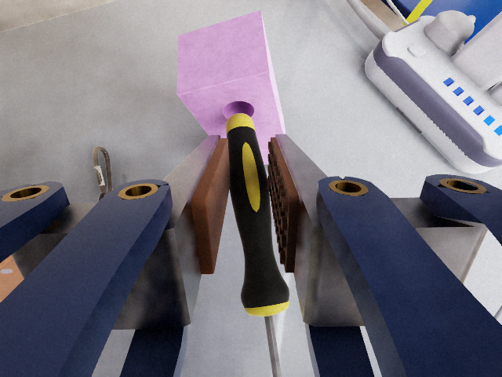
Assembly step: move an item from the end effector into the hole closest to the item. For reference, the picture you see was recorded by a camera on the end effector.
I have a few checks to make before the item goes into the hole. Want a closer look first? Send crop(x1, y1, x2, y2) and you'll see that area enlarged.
crop(170, 100, 310, 240)
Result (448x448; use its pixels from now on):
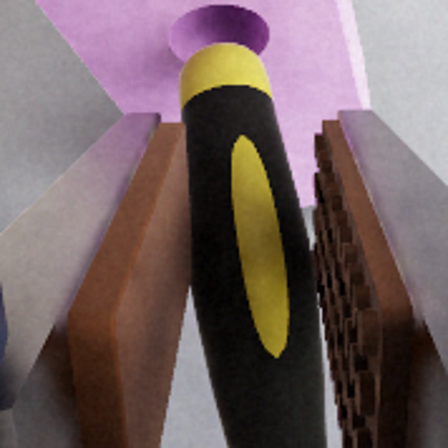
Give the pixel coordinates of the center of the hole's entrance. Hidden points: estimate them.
[219, 38]
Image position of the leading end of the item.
[219, 59]
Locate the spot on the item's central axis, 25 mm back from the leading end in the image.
[242, 208]
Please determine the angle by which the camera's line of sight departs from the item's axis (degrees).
53
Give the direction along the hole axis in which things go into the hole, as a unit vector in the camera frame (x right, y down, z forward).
[-0.08, -0.94, 0.34]
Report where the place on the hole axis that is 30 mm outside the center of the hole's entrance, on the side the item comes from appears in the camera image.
[233, 217]
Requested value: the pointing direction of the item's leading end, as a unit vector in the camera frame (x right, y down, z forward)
[-0.14, -0.93, 0.35]
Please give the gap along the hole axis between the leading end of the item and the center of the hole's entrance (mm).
3.9
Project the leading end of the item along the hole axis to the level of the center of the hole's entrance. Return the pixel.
[218, 38]
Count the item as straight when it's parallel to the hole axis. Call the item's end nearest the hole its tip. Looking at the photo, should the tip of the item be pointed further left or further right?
It should be pointed further right.
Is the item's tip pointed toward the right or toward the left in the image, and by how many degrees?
Toward the left, 3°
